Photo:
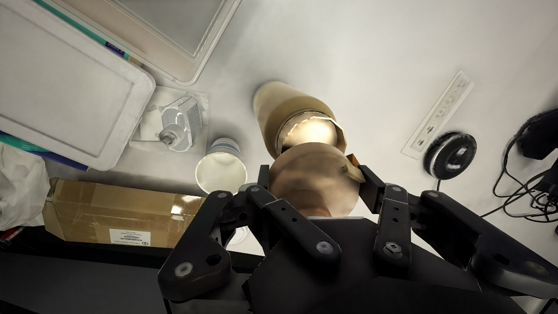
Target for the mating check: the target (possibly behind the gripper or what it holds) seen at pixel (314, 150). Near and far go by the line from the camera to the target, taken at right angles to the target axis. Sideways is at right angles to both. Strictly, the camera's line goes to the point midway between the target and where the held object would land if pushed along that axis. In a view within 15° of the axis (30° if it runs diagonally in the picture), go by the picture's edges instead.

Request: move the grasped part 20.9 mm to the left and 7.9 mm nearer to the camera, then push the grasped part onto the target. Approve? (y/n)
No. That move goes the wrong way. Swing the grasped part's tail end 3 deg to the right and 5 deg further from the camera, pivoting on its leading end. Shift the grasped part 20.9 mm to the right and 7.9 mm nearer to the camera. Then guide it straight on.
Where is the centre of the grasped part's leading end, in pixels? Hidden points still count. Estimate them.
(309,182)
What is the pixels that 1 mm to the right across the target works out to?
1.0
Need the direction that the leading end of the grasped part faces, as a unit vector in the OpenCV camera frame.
[-0.09, -0.39, 0.92]
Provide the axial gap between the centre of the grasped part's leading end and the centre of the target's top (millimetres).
26.9 mm
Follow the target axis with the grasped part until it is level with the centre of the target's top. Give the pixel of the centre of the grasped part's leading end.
(300,168)
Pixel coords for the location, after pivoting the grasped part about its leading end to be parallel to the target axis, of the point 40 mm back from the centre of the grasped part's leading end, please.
(327,213)
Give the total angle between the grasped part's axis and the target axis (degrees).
6 deg
